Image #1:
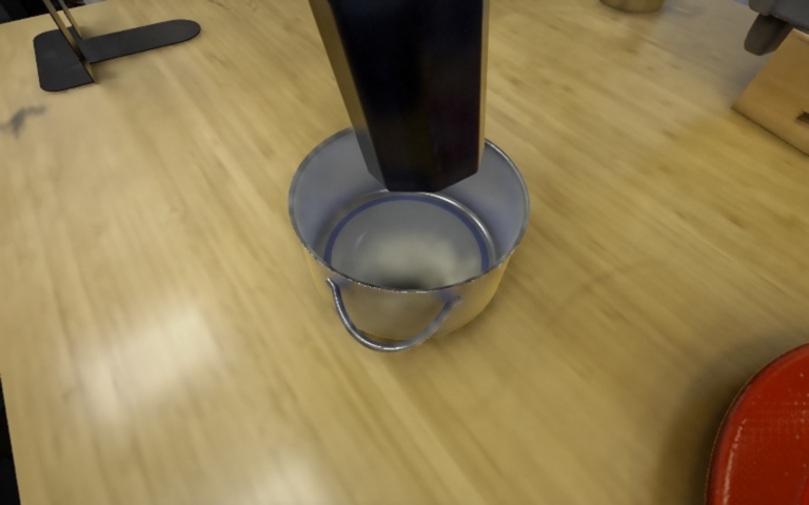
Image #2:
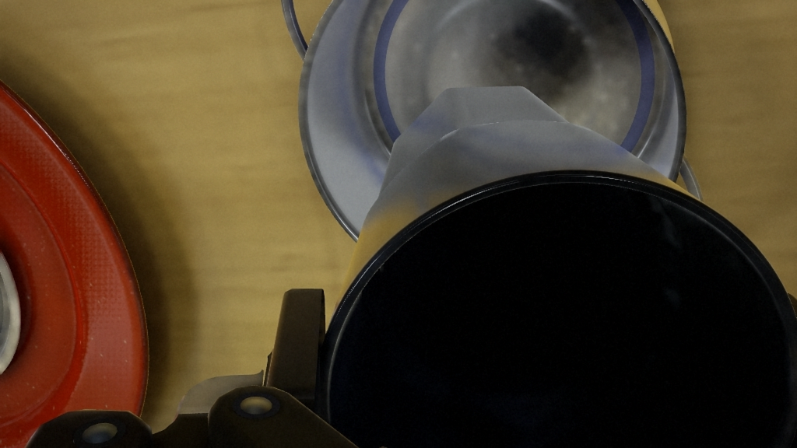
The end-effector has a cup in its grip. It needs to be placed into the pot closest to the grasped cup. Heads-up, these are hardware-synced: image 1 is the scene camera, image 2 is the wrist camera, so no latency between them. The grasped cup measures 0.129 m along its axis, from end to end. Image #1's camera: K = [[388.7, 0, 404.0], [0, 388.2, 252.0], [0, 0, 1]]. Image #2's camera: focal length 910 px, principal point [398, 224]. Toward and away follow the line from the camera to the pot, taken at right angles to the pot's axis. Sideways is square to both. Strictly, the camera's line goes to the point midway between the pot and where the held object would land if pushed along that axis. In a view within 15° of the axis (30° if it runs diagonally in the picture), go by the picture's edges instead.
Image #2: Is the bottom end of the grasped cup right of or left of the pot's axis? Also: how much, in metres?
0.0067 m right
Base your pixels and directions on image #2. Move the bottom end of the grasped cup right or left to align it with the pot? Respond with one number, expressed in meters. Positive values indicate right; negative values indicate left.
-0.0067
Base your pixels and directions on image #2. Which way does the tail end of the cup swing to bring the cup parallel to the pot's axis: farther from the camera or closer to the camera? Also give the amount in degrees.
10° farther
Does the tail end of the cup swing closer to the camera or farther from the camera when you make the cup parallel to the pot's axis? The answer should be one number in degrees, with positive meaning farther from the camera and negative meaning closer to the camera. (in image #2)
10
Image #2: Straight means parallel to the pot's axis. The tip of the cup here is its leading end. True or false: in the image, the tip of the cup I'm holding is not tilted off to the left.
False
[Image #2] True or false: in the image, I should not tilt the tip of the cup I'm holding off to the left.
True
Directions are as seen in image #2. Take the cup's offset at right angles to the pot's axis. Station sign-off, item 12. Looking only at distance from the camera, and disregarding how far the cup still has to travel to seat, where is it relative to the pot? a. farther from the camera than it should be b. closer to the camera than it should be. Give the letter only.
a
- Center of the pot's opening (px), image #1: [409, 188]
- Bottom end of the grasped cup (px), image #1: [426, 161]
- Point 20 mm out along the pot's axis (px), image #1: [410, 156]
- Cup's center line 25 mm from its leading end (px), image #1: [418, 110]
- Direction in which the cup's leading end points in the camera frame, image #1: [0.17, 0.72, 0.68]
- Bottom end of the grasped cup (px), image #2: [484, 175]
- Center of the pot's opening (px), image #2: [482, 129]
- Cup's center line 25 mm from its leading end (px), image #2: [492, 201]
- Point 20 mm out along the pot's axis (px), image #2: [470, 150]
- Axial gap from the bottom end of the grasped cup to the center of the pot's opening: 0.0112 m
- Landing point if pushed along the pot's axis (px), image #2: [490, 162]
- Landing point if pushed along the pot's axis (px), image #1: [424, 178]
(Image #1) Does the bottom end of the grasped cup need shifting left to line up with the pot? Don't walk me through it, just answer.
Yes
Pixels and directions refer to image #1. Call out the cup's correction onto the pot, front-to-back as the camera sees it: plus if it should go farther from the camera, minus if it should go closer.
-7.8 mm
